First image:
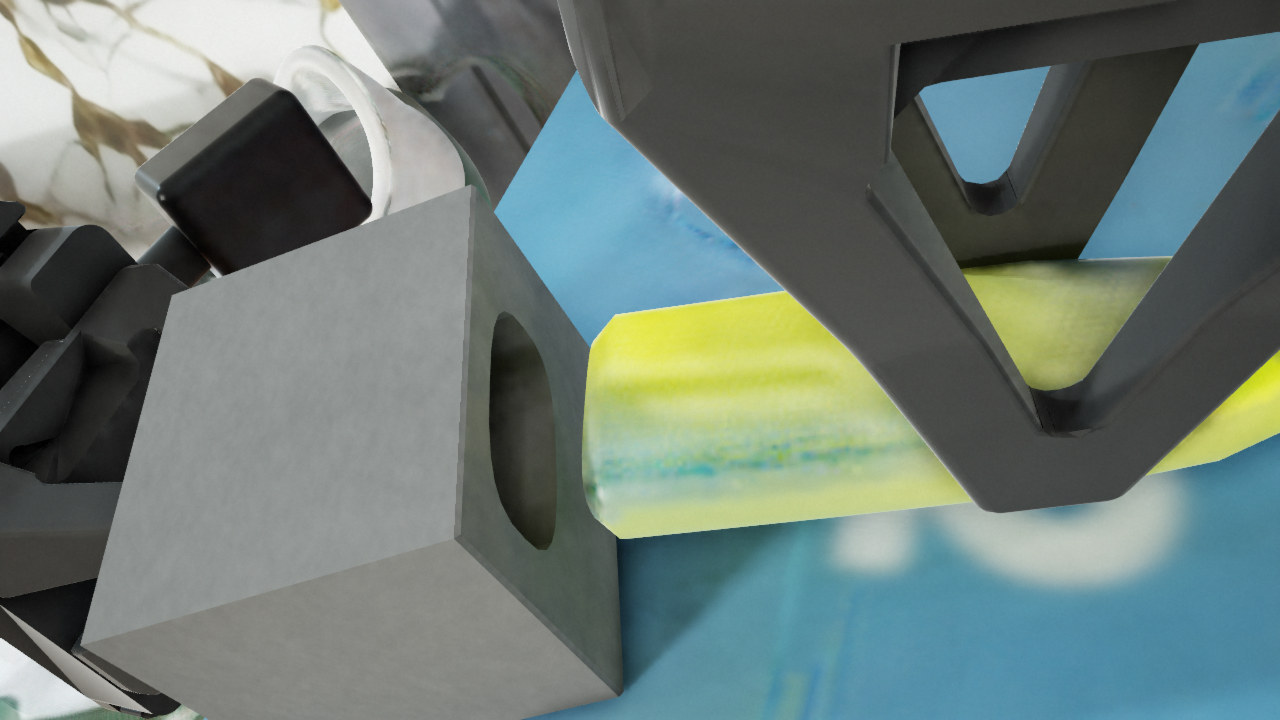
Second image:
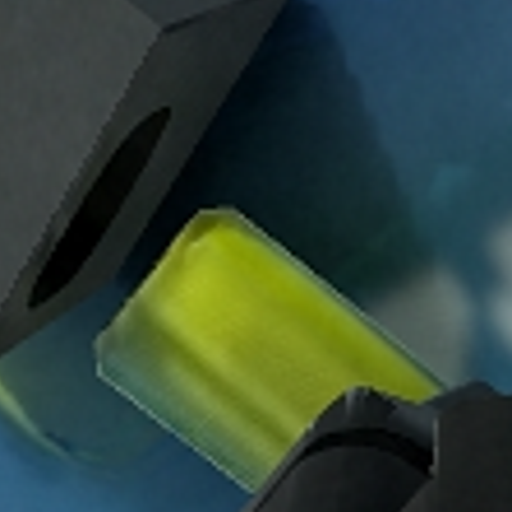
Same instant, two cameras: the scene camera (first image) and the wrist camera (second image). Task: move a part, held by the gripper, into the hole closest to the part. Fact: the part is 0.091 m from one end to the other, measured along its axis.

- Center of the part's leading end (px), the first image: (595, 427)
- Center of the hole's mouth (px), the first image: (524, 426)
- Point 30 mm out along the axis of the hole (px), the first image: (764, 352)
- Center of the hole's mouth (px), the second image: (98, 210)
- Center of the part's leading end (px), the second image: (145, 277)
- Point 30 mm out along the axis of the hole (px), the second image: (293, 365)
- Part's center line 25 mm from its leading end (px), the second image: (304, 403)
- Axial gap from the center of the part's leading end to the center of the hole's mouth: 9 mm
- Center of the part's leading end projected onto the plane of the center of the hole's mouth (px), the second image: (86, 231)
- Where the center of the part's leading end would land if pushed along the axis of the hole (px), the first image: (524, 448)
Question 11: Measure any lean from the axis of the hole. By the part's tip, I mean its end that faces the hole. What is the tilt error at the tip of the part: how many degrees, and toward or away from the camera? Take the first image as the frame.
4.0° toward the camera
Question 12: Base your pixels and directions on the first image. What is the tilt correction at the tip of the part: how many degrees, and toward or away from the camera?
4.0° away from the camera
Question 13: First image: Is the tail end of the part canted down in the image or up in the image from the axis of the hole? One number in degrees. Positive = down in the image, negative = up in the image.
10.0
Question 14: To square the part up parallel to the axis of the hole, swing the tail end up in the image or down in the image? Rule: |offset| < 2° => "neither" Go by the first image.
Up
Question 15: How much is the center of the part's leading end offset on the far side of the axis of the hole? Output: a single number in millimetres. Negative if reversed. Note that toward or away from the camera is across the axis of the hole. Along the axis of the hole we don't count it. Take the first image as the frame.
-2
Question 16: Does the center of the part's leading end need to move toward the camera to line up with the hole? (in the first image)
No
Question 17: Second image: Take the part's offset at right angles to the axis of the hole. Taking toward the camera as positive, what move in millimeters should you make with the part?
2 mm
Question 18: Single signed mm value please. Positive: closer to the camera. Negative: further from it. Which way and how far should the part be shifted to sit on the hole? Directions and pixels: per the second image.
2
